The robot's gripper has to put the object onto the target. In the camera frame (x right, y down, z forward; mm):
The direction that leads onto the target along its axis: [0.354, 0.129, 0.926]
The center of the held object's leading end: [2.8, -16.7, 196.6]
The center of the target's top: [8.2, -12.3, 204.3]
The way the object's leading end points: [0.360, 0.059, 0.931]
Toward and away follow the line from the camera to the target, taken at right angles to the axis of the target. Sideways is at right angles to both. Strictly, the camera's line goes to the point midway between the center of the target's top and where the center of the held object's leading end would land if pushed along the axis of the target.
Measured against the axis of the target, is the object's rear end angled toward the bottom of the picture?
Yes
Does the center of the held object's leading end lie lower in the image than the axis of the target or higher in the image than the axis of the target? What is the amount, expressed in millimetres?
2 mm higher
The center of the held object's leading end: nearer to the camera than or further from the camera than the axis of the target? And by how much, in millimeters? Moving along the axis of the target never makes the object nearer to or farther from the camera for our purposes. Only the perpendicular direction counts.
4 mm further
